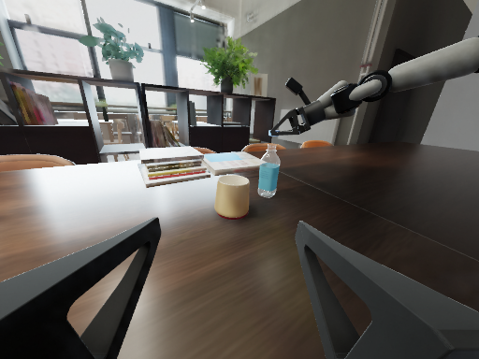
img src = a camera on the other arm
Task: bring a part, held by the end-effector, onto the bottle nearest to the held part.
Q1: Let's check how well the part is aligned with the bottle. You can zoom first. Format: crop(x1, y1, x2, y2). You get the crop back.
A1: crop(210, 100, 310, 200)
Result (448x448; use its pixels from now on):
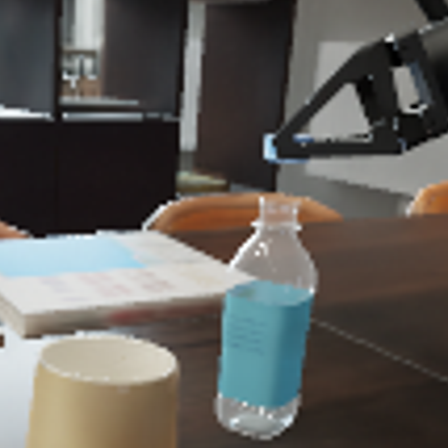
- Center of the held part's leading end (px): (287, 159)
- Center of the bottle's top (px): (279, 201)
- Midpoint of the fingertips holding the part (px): (275, 148)
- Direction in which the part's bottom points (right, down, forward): [-0.04, 0.94, 0.34]
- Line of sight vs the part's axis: 85°
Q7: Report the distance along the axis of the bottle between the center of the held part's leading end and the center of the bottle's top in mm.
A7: Unclear at this size: about 0 to 54 mm. A closer look would help.
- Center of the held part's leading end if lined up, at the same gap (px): (283, 160)
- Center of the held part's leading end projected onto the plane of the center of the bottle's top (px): (282, 200)
